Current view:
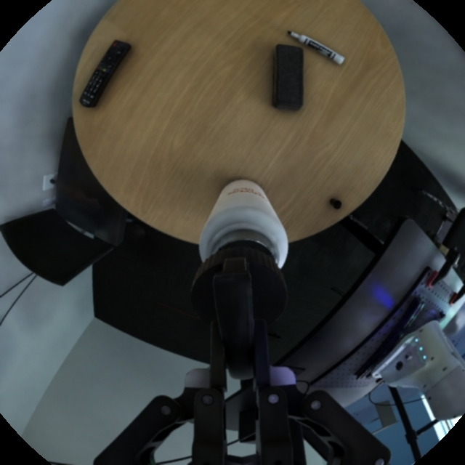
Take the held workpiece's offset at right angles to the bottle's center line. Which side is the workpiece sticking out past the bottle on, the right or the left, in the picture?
left

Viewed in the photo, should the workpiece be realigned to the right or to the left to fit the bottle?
Right

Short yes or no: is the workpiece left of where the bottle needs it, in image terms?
Yes

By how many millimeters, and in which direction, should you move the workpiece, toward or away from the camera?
3.6 mm toward the camera

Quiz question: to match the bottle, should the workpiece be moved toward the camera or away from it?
Toward it

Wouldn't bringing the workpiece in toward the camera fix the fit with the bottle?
Yes
